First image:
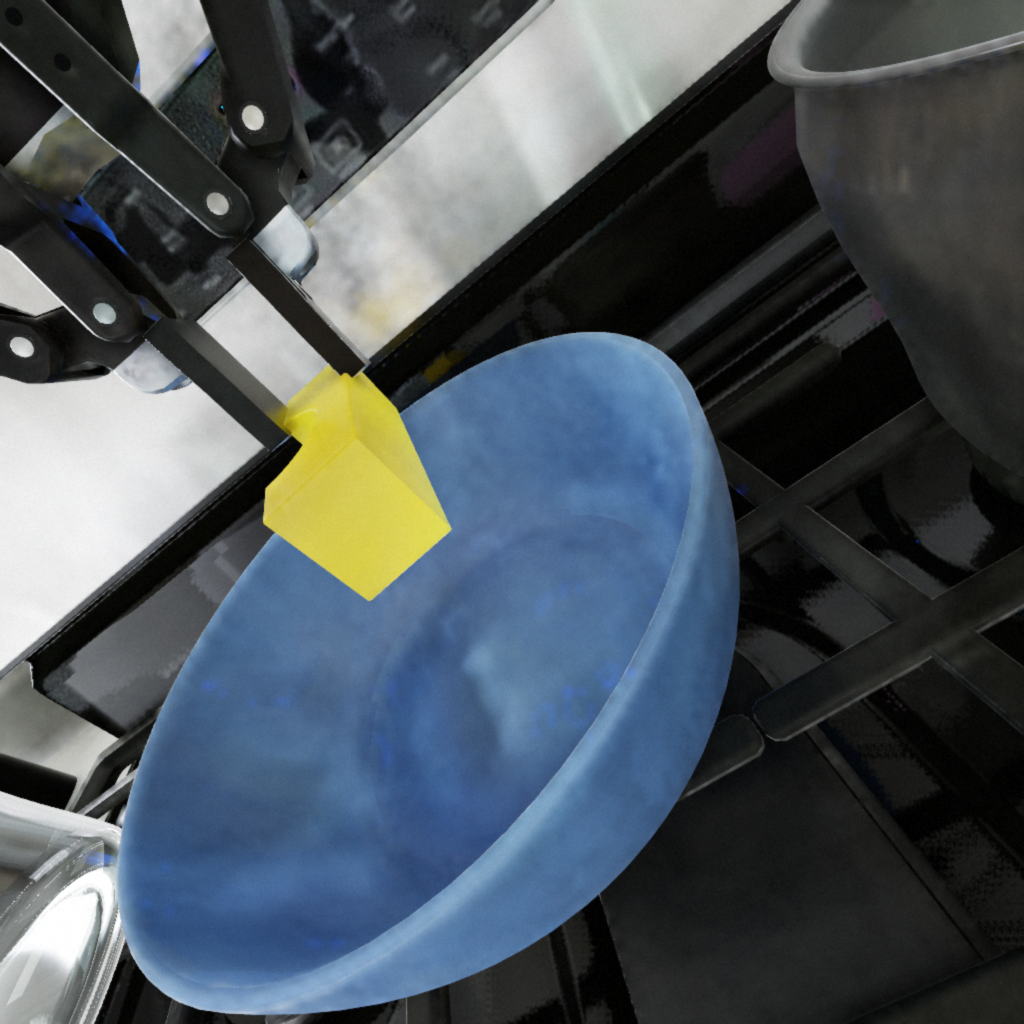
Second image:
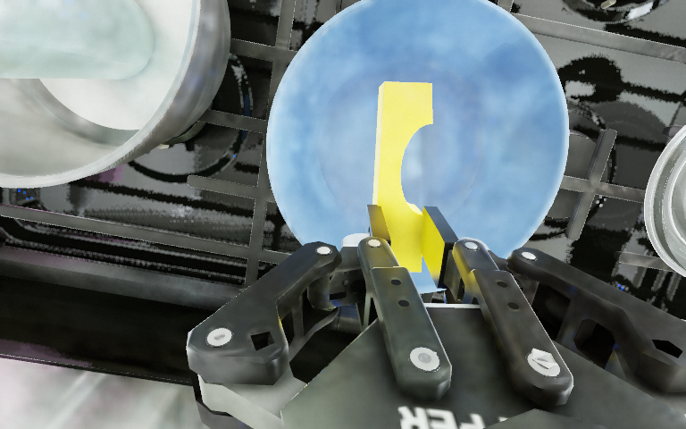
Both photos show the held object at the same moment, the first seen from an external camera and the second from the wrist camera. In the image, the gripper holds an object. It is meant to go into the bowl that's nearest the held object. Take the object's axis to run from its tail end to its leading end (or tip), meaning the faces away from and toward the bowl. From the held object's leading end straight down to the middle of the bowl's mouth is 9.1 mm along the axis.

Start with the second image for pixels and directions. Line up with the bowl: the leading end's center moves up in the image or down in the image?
up
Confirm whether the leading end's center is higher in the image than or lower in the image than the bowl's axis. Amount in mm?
lower, 10 mm
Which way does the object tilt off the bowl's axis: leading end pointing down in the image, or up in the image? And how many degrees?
0°
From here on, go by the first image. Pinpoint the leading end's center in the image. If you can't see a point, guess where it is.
(384,481)
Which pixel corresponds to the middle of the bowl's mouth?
(378,551)
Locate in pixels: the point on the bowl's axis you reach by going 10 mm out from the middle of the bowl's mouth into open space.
(349,527)
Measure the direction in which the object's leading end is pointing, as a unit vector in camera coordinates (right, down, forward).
[0.58, 0.62, 0.53]
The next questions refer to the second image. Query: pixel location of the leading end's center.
(395,176)
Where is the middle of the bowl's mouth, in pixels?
(416,155)
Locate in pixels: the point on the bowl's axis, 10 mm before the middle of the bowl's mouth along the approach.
(420,156)
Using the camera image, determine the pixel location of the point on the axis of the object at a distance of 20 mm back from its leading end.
(402,181)
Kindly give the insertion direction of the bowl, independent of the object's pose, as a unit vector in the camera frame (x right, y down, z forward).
[0.00, -0.24, 0.97]
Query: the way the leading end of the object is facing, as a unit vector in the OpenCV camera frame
[0.00, -0.24, 0.97]
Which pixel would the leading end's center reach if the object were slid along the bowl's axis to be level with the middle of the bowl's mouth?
(393,174)
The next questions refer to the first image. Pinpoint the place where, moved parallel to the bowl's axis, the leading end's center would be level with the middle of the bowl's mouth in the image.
(407,503)
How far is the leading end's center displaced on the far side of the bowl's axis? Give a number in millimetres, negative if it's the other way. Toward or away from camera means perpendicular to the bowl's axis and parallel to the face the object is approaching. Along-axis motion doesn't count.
7
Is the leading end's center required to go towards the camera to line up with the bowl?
yes
